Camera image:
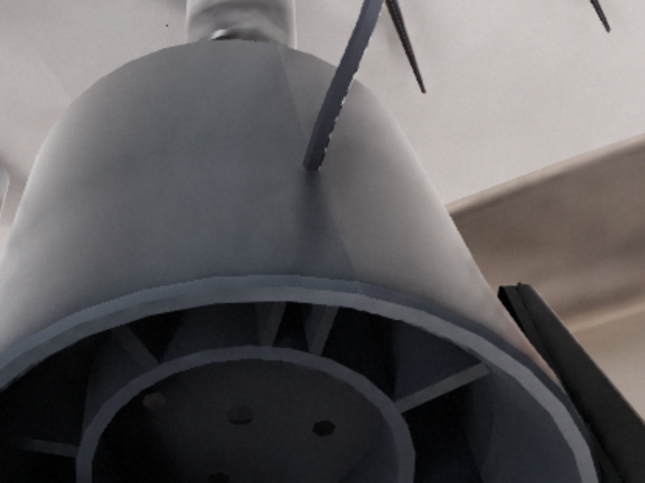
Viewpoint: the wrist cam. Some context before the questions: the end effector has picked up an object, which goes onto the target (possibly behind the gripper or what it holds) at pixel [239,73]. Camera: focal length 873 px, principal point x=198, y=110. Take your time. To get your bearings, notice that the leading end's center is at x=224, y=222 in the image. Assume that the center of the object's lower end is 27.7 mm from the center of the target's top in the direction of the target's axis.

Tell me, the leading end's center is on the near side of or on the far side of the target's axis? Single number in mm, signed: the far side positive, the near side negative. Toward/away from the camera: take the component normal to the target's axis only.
0.5
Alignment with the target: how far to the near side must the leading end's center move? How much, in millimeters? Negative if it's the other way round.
0.5
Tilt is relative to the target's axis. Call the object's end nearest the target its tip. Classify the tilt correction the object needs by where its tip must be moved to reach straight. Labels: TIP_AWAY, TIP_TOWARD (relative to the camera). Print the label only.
TIP_TOWARD
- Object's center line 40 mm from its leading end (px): x=244, y=464
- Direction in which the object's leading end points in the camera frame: [-0.02, -0.44, 0.90]
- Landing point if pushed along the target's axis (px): x=227, y=75
